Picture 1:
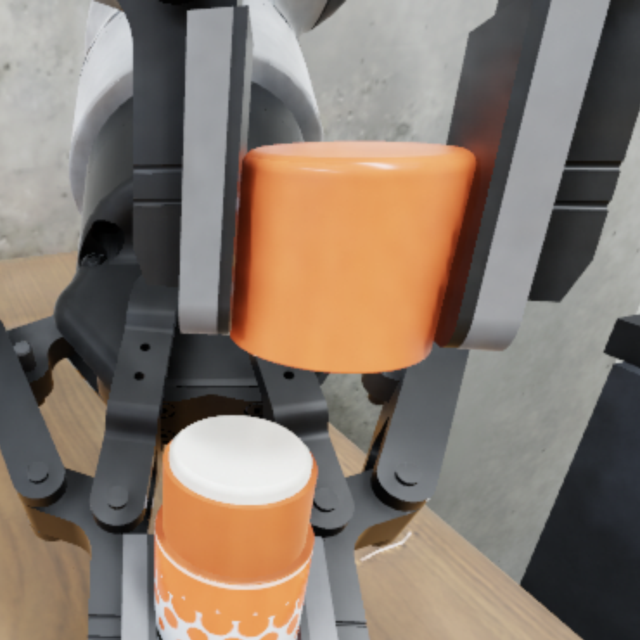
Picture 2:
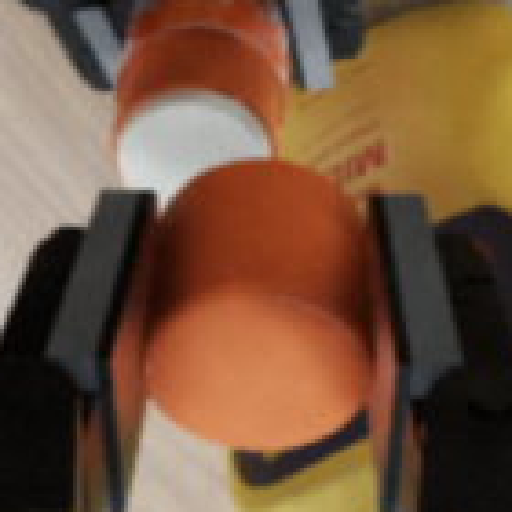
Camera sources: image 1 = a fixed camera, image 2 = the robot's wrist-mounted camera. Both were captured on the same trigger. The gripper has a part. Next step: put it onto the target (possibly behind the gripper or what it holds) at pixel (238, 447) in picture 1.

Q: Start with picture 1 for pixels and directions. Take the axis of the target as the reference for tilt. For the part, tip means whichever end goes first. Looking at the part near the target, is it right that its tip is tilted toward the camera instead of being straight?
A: Yes
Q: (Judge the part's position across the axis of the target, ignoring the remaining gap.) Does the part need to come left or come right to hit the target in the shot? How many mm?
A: Left, 11 mm
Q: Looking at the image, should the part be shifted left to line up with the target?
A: Yes
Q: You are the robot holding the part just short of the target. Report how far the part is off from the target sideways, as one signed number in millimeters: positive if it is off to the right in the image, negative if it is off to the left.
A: +11 mm
